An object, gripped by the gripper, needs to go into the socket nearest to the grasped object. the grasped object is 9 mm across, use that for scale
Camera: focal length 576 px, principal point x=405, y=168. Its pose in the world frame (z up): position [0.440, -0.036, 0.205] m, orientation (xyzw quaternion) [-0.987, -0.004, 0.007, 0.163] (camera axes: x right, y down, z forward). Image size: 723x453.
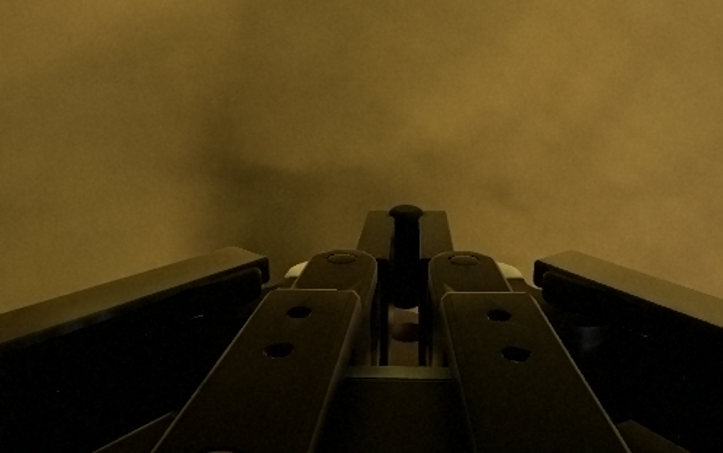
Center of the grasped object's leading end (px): x=405, y=303
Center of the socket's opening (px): x=407, y=332
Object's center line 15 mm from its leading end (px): x=405, y=246
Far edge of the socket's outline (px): x=407, y=322
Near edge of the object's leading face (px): x=405, y=312
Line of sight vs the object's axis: 62.2 degrees
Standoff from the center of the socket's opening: 10 mm
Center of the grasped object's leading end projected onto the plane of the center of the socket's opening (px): x=405, y=339
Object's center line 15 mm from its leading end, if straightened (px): x=405, y=246
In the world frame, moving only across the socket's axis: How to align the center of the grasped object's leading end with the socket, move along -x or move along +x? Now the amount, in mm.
1 mm +x
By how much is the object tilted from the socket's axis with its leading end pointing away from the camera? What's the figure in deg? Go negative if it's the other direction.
0.7
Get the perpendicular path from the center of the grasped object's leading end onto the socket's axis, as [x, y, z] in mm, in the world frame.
[0.5, 1.9, -2.9]
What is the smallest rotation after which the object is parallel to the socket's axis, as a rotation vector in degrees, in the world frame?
[-1, 0, 0]
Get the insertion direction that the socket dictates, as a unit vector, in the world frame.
[0.00, -0.84, -0.54]
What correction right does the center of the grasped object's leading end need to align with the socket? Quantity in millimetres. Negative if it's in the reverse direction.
1
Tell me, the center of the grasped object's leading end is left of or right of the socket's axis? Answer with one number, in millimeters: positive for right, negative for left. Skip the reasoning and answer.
-1
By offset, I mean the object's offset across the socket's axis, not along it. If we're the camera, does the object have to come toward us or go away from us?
away from us
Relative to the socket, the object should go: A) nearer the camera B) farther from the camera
B
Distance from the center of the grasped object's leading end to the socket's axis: 3 mm
